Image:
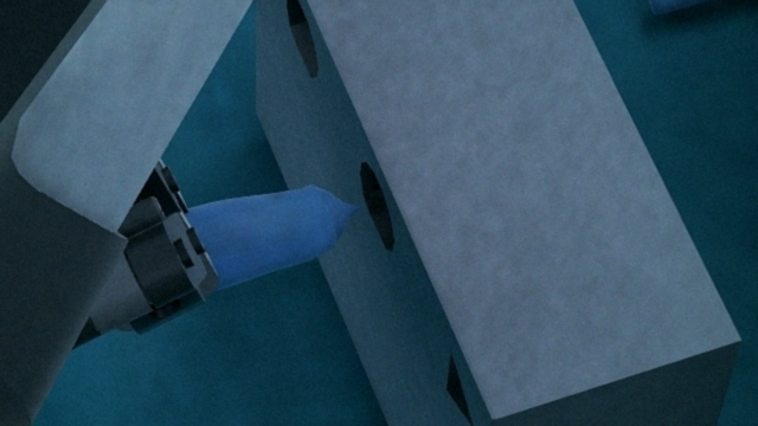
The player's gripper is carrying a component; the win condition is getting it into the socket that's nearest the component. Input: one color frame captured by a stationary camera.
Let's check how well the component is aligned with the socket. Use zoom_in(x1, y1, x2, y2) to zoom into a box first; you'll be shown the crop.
zoom_in(190, 60, 510, 380)
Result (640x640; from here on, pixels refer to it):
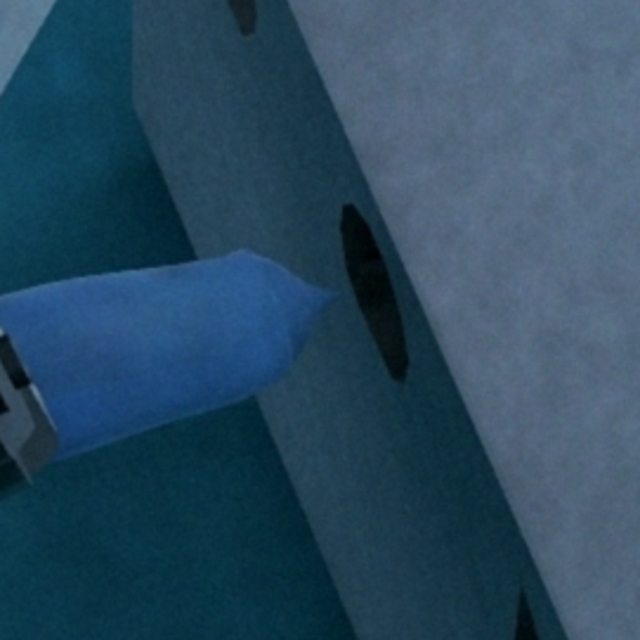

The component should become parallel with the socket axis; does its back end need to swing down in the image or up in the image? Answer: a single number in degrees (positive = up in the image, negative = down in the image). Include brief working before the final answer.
Leading end at [344, 293]
30 mm back along its center line: [56, 370]
If it were straight, that would be at [56, 380]
The difference has a component of 9.5 px up in the image
At about 10.27 px/mm, that's 9.5 / 10.27 = 0.9 mm
Its back end leans asin(0.9 / 30) = 2° that way, so its leading end points down in the image
=> -2
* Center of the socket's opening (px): [374, 294]
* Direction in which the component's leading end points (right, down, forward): [0.93, -0.25, 0.25]
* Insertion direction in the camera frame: [0.94, -0.28, 0.21]
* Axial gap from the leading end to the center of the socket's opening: 3.5 mm
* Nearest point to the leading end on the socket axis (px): [341, 304]
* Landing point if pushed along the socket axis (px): [376, 283]
